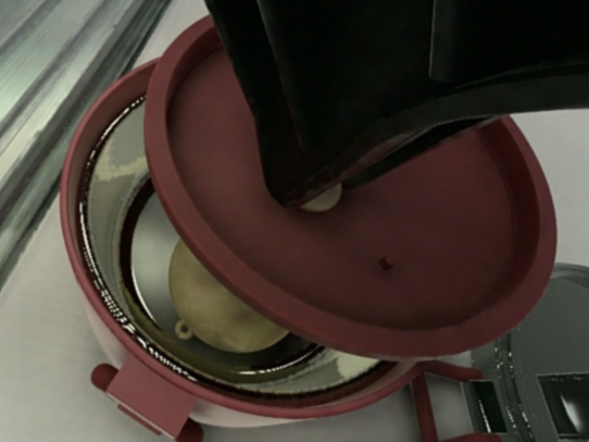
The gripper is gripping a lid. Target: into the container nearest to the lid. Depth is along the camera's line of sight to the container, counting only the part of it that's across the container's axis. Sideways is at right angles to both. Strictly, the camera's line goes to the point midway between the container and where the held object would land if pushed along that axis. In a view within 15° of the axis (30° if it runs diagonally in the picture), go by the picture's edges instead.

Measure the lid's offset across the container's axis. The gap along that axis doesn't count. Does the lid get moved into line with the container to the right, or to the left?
left
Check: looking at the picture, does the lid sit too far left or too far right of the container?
Too far right
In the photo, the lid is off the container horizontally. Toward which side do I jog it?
The left side
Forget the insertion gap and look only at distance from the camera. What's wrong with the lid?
Too far from the camera.
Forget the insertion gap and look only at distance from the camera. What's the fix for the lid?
Move it toward the camera.
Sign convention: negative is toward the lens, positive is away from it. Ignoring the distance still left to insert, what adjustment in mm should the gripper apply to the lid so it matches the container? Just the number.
-23.9
